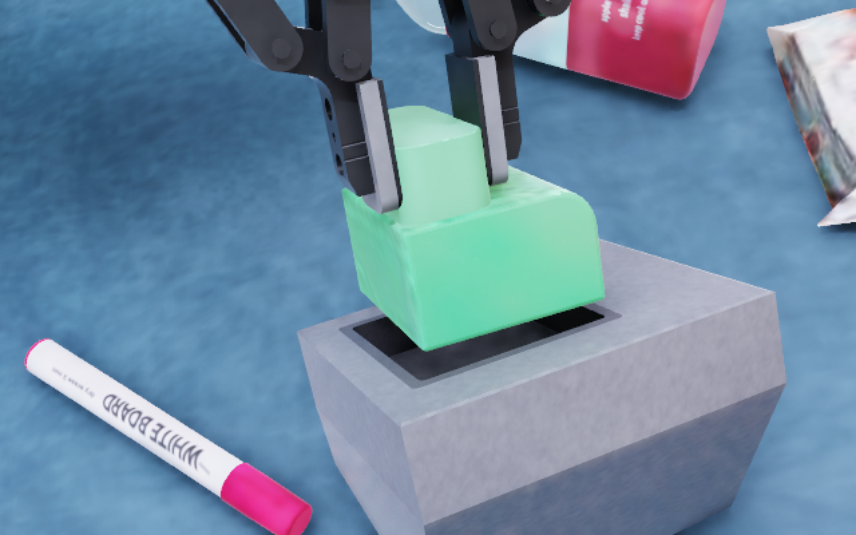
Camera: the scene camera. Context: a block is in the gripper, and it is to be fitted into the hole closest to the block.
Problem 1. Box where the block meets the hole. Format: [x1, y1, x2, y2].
[320, 30, 760, 470]
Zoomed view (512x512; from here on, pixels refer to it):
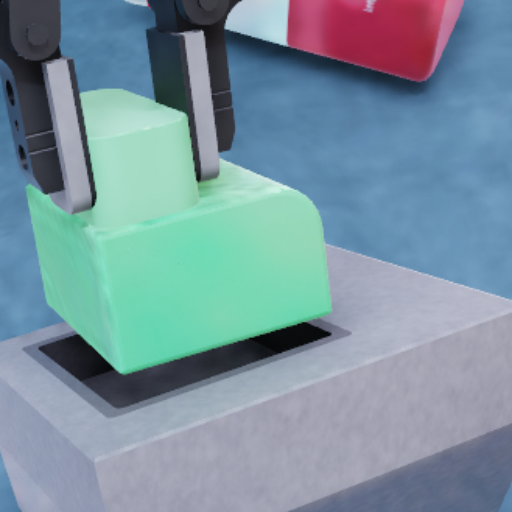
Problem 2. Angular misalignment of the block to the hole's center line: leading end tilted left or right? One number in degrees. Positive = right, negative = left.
-3
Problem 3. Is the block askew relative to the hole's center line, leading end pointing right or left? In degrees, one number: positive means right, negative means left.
-3
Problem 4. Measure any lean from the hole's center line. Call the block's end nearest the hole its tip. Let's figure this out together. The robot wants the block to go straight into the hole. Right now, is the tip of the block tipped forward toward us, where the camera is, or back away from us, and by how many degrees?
Back away from us, 3 degrees.
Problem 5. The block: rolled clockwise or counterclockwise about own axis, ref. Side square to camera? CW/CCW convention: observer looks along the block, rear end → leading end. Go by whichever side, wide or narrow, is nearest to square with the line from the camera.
Counterclockwise
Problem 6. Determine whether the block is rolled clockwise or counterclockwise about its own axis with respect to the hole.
Clockwise
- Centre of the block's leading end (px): [181, 309]
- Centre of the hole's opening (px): [176, 341]
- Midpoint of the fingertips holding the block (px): [129, 163]
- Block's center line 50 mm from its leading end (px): [155, 134]
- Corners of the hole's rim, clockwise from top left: [36, 347], [223, 286], [334, 334], [117, 410]
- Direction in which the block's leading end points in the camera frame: [0.15, 0.93, 0.32]
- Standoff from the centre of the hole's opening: 9.5 mm
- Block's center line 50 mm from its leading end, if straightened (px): [145, 134]
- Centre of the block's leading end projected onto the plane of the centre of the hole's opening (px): [188, 341]
